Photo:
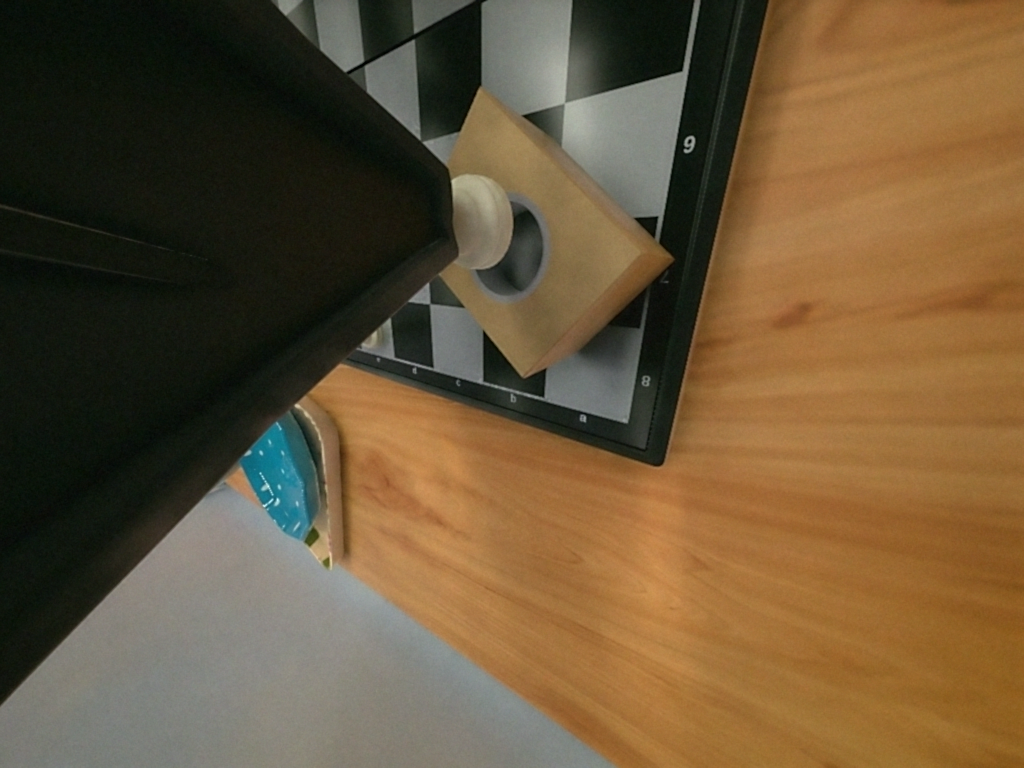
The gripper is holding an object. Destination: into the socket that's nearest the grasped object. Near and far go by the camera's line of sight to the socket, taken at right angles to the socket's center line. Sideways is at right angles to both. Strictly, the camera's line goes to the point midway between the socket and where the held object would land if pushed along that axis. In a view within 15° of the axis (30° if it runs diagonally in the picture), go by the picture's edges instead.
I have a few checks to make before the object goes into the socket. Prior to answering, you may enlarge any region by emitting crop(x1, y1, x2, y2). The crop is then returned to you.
crop(410, 90, 690, 370)
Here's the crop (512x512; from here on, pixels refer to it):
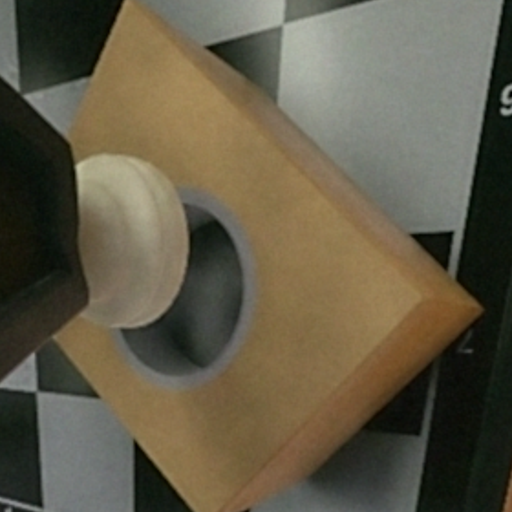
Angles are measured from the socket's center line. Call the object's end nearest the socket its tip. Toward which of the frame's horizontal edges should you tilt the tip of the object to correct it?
Toward the bottom edge
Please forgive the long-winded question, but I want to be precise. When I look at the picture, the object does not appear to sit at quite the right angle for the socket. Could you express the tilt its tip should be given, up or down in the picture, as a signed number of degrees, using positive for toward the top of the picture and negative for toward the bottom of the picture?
-3°
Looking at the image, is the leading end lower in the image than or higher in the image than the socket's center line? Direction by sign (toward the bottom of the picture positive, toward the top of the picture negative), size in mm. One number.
-4.6
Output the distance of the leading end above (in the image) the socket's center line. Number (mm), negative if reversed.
4.6
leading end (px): (130, 247)
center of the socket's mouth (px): (173, 293)
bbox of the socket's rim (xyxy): [113, 202, 243, 375]
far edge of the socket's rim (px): (113, 284)
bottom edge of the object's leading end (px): (126, 326)
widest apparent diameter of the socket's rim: 174 px
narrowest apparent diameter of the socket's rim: 130 px
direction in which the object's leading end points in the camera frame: [0.60, -0.31, 0.74]
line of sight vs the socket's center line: 36°
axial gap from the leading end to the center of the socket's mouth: 8.6 mm
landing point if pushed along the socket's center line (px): (172, 255)
